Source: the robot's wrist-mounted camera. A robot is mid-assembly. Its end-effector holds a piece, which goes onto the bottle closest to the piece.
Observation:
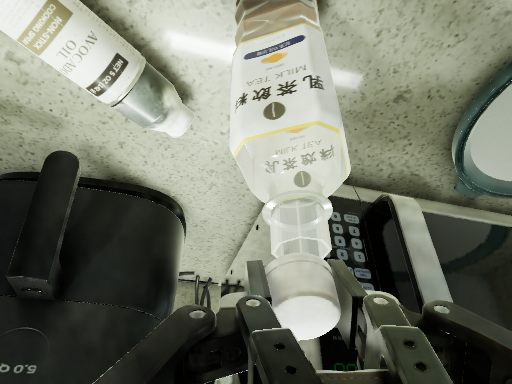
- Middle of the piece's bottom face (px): (296, 276)
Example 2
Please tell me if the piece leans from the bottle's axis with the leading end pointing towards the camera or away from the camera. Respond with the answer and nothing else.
Away
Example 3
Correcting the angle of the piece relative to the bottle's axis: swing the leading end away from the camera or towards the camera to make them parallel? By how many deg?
Towards, 15.7°
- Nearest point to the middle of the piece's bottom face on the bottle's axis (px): (302, 268)
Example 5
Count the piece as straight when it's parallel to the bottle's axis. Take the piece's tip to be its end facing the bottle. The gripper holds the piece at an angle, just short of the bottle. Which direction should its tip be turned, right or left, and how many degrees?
Right, 4.1 degrees
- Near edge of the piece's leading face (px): (292, 252)
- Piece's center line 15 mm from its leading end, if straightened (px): (298, 310)
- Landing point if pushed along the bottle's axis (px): (294, 260)
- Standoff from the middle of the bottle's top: 8.2 mm
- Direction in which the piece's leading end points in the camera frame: [-0.05, -0.59, 0.80]
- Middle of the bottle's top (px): (301, 251)
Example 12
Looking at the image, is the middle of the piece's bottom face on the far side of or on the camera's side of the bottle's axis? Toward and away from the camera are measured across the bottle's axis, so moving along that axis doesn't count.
Far side
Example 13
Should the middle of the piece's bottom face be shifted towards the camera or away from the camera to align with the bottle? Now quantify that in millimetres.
Towards, 7.9 mm
